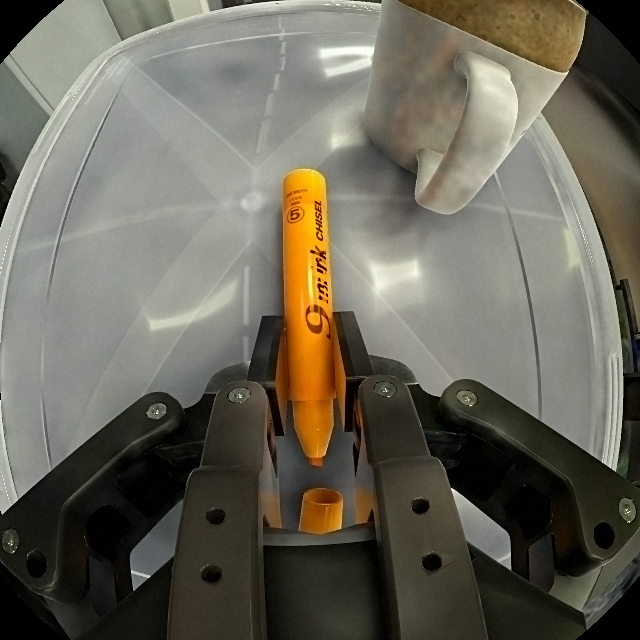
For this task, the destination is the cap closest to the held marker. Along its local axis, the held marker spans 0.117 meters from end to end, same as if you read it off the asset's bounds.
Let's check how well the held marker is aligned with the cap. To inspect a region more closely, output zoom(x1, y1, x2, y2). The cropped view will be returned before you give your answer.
zoom(220, 380, 420, 580)
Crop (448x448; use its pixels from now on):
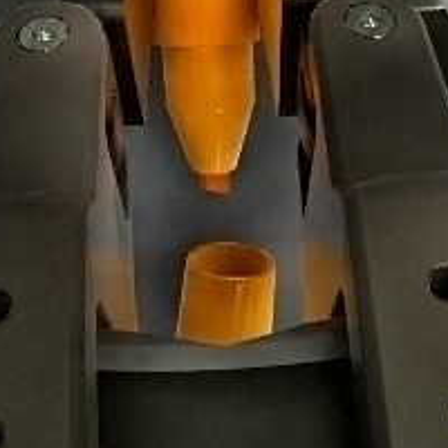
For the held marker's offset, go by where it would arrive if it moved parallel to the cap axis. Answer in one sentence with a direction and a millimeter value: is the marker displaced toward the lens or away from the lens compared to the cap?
It is displaced 8.2 mm toward the lens.
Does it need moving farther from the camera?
Yes.
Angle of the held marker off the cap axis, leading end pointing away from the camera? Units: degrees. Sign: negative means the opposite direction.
-2
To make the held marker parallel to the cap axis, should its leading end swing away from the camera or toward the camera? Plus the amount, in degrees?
2° away
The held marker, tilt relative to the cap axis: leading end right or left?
Right
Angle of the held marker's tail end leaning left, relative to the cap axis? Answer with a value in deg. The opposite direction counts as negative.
7
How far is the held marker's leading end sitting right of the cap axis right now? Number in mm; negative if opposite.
-3.2
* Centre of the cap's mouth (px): (231, 260)
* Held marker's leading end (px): (218, 196)
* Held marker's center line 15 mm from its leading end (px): (213, 109)
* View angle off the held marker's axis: 71°
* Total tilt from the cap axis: 8°
